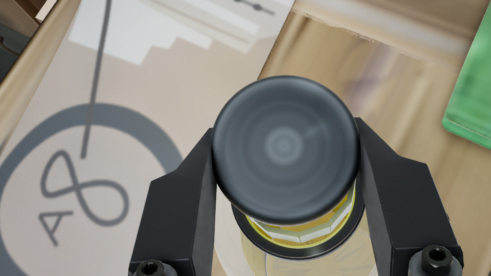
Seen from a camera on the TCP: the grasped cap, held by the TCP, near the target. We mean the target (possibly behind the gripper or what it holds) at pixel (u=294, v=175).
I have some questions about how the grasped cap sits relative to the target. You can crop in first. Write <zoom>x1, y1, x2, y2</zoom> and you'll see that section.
<zoom>150, 16, 410, 276</zoom>
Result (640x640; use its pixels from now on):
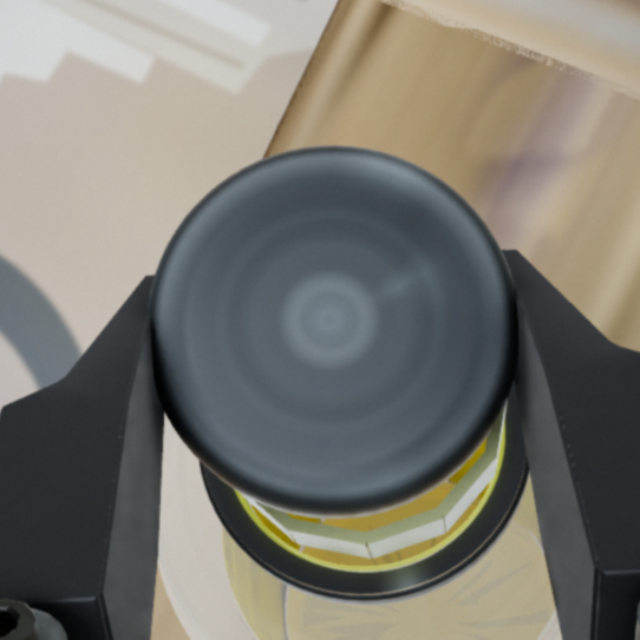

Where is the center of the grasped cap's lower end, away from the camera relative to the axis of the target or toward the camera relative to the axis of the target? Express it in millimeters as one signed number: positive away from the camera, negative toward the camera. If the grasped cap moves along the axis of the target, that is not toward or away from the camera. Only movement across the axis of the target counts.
5.5

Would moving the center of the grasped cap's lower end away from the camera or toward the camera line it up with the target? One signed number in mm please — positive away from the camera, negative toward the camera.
-5.5

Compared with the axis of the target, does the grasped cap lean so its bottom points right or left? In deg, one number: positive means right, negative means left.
-1

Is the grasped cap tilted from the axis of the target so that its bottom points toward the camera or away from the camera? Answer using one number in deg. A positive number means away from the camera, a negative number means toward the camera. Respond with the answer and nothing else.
10

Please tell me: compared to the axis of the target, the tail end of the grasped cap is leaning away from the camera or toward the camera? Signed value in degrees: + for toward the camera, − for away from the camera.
10

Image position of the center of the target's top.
(355, 393)

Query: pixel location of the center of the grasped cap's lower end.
(332, 338)

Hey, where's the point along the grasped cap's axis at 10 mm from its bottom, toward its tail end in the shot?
(330, 324)

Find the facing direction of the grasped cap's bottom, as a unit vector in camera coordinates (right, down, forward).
[0.09, 0.17, 0.98]

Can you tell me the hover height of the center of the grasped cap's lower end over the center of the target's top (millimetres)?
5.3

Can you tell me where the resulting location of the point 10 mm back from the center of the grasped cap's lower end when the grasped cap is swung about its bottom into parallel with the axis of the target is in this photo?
(323, 310)

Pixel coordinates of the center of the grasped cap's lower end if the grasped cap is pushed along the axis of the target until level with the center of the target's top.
(337, 352)

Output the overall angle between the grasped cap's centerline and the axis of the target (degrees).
10
